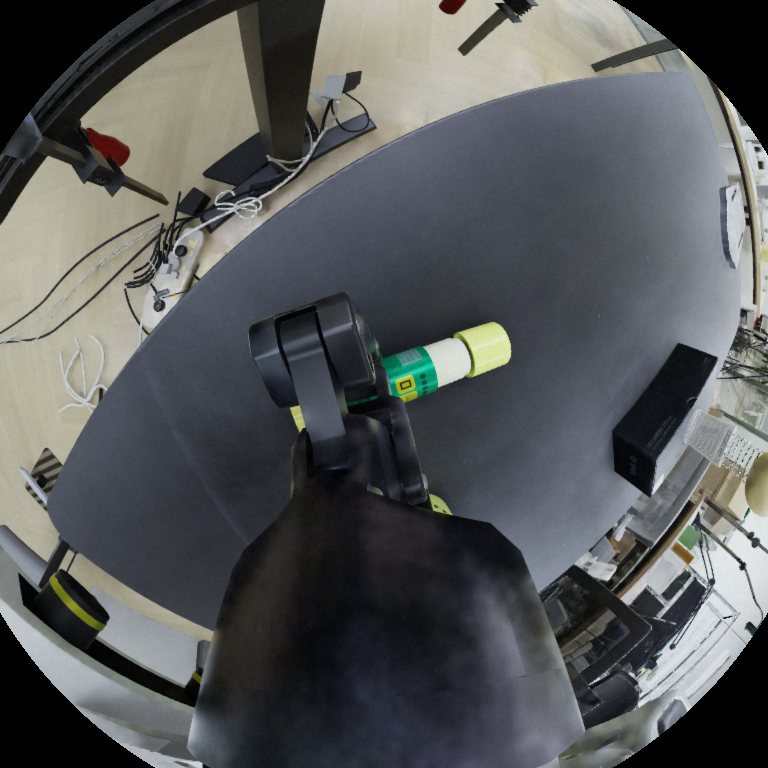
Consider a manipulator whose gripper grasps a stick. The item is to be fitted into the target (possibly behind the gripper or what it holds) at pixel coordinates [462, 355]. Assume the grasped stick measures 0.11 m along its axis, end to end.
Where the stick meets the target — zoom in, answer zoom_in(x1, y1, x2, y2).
zoom_in(340, 280, 490, 430)
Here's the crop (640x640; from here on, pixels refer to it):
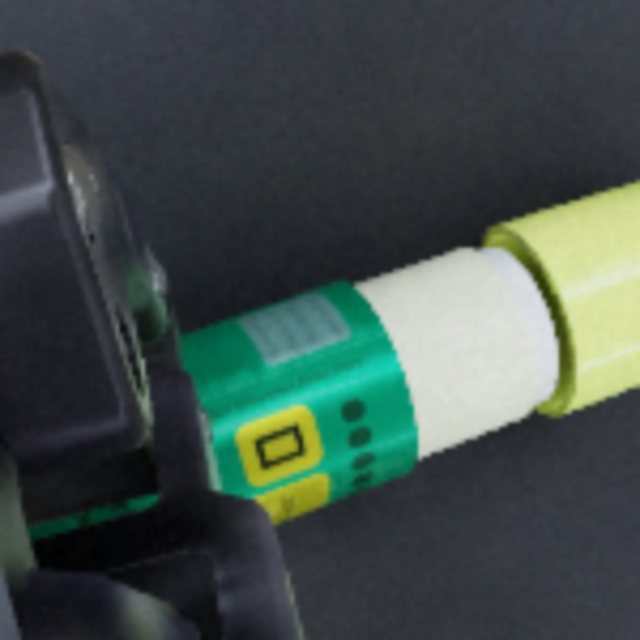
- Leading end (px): [517, 323]
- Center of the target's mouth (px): [523, 322]
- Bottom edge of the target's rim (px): [553, 407]
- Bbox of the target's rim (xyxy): [479, 234, 571, 407]
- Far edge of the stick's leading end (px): [487, 334]
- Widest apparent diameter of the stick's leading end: 163 px
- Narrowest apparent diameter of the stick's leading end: 67 px
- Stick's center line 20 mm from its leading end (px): [401, 366]
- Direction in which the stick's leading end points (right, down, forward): [0.93, -0.34, 0.16]
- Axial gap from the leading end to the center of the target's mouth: 1.8 mm
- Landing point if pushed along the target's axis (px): [527, 320]
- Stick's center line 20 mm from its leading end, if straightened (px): [400, 364]
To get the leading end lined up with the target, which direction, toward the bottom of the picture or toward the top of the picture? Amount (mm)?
Down, 0.1 mm
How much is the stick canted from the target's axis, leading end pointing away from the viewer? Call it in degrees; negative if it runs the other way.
0.8
